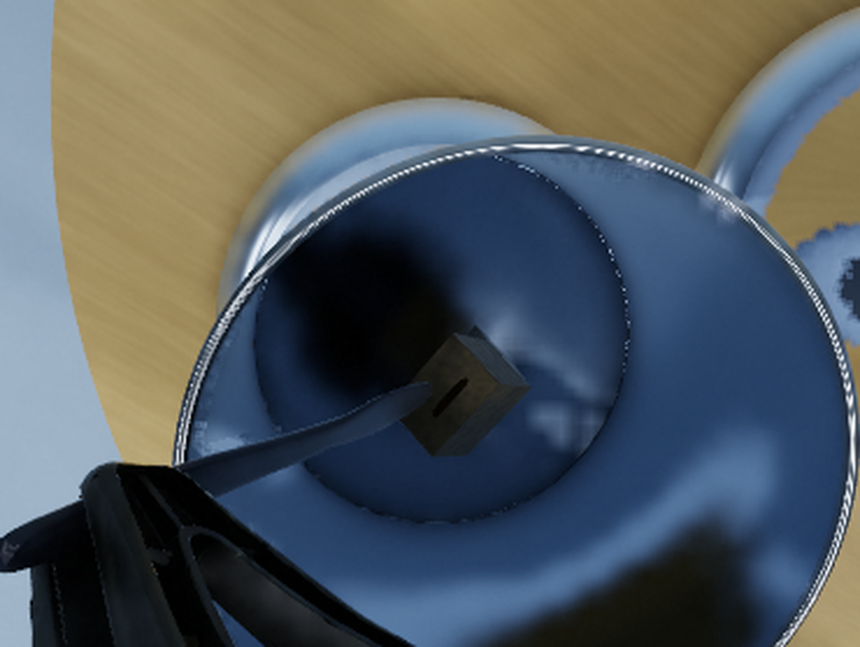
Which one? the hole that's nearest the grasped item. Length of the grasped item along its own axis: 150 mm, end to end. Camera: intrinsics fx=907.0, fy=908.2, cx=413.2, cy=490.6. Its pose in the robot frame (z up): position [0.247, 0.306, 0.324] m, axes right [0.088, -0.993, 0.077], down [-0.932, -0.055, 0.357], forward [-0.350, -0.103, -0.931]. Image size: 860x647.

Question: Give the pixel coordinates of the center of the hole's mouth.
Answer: (449, 397)
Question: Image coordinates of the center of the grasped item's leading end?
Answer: (426, 396)
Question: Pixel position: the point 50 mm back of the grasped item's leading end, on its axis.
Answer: (352, 423)
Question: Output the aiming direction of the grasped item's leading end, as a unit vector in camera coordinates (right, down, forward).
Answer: [0.33, -0.21, 0.92]
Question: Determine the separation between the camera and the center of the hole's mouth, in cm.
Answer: 25.1 cm
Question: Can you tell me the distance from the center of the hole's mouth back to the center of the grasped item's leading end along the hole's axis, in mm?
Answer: 12 mm
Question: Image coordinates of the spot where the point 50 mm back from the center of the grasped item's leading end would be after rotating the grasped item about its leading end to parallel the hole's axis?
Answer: (324, 389)
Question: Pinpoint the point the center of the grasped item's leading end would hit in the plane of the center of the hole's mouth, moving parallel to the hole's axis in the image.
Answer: (444, 398)
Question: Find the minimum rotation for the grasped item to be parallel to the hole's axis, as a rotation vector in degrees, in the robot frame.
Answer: [-9, 7, -2]
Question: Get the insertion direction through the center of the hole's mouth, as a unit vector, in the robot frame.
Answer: [-0.22, -0.54, -0.82]
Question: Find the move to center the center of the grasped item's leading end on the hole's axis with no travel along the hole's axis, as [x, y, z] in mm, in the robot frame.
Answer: [0.6, -1.3, 0.7]
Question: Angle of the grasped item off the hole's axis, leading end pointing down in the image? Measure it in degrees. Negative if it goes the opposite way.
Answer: -8
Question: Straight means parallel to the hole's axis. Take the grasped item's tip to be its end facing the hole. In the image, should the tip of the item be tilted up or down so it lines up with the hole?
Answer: down
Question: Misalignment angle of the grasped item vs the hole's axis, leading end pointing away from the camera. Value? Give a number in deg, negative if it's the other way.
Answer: 8
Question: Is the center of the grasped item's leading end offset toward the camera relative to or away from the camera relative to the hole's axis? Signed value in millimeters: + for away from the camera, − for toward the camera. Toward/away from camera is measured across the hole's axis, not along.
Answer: 2
